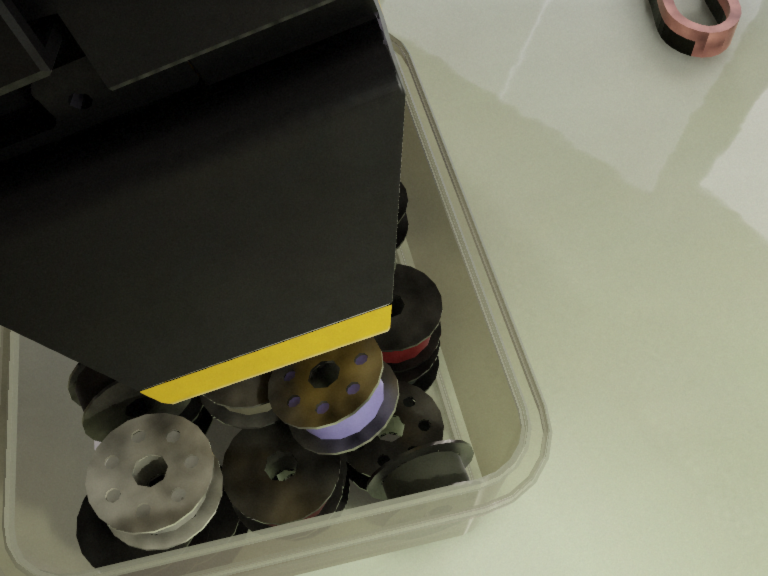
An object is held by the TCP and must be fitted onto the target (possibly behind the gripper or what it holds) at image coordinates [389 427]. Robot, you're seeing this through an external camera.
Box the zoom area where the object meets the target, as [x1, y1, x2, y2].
[180, 236, 520, 576]
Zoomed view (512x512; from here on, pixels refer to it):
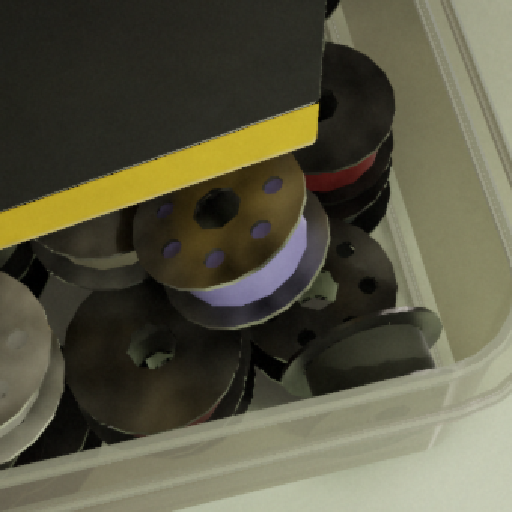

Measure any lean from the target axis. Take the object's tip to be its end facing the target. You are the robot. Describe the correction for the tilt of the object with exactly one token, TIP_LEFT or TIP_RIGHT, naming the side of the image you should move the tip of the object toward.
TIP_LEFT

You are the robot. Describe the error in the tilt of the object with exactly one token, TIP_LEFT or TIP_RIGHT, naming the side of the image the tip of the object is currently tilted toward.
TIP_RIGHT

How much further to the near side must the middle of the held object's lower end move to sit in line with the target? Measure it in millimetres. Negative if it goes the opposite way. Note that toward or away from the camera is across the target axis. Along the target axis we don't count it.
-1

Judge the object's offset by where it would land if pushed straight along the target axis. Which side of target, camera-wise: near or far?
Near.

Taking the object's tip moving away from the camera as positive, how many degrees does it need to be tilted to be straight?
9.3°

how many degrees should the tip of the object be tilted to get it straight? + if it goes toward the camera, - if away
-9.3°
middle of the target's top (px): [315, 288]
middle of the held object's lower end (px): [245, 251]
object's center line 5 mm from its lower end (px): [229, 227]
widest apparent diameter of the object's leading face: 180 px
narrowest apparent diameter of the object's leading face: 135 px
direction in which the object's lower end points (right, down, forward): [0.33, 0.64, 0.69]
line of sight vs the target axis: 25.8°
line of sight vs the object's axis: 41.0°
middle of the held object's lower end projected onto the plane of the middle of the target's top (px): [253, 304]
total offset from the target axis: 8 mm
